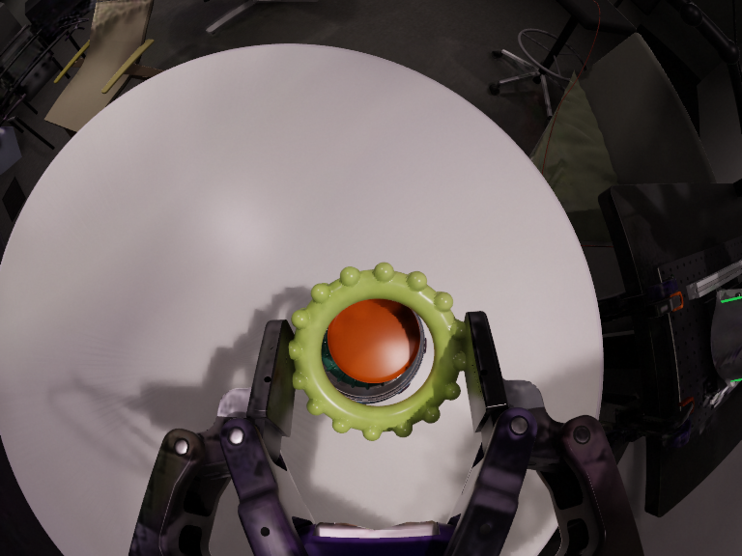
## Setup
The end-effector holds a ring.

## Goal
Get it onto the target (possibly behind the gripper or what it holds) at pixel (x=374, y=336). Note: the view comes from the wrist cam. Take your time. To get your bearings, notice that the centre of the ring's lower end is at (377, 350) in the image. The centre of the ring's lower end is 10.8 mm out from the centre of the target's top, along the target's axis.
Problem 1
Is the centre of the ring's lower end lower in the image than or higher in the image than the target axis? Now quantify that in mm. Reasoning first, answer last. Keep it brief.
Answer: Leading end at (377, 350), target at (374, 336)
Gap along the axis ≈ 10.8 mm
Pushed straight on, it lands at (375, 350)
Its miss has a component of 13.7 px toward the bottom of the picture
Scale that way ≈ 2.37 px/mm
Offset = 13.7 / 2.37 = 5.8 mm
Final answer: Lower, 5.8 mm
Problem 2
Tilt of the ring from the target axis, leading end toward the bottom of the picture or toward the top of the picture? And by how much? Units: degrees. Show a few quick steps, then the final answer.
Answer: Leading end at (377, 350)
10 mm back along its center line: (377, 357)
If it were straight, that would be at (380, 350)
The difference has a component of 7.0 px toward the bottom of the picture
At about 2.77 px/mm, that's 7.0 / 2.77 = 2.5 mm
Its tail end leans asin(2.5 / 10) = 14° that way, so its leading end points toward the top of the picture
Final answer: Up, 14°
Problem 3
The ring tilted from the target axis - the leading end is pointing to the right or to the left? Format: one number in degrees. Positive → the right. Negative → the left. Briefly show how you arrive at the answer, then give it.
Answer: Leading end at (377, 350)
10 mm back along its center line: (377, 357)
If it were straight, that would be at (380, 350)
The difference has a component of 2.5 px to the left
At about 2.78 px/mm, that's 2.5 / 2.78 = 0.9 mm
Its tail end leans asin(0.9 / 10) = 5° that way, so its leading end points to the right
Final answer: 5
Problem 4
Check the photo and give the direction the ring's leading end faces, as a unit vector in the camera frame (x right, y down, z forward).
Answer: [0.03, -0.04, 1.00]
